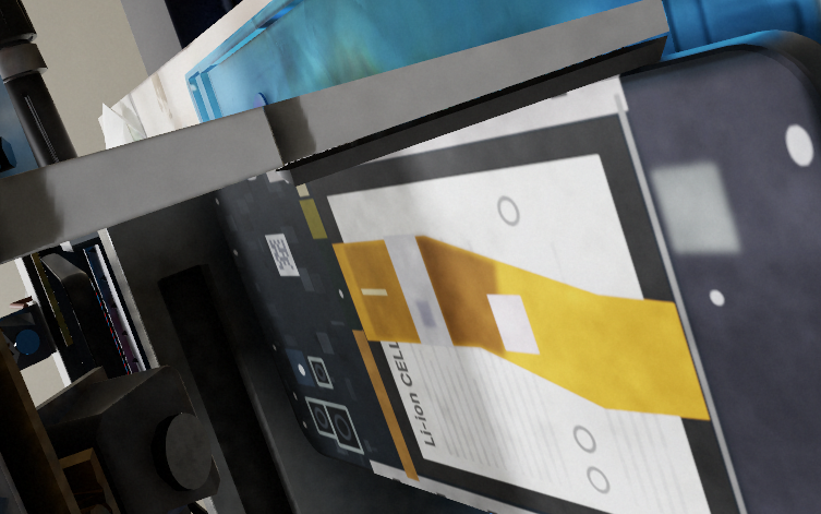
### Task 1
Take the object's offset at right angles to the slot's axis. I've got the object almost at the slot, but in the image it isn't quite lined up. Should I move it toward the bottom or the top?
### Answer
bottom

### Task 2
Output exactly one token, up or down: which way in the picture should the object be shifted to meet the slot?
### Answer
down

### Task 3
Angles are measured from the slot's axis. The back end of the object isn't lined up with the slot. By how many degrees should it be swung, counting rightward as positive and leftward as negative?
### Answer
-11°

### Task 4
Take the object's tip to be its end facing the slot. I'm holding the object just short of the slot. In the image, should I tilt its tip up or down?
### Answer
Up

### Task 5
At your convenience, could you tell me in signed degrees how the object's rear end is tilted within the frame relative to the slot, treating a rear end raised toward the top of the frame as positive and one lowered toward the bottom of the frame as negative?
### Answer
+3°

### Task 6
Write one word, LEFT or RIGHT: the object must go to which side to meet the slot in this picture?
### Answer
LEFT
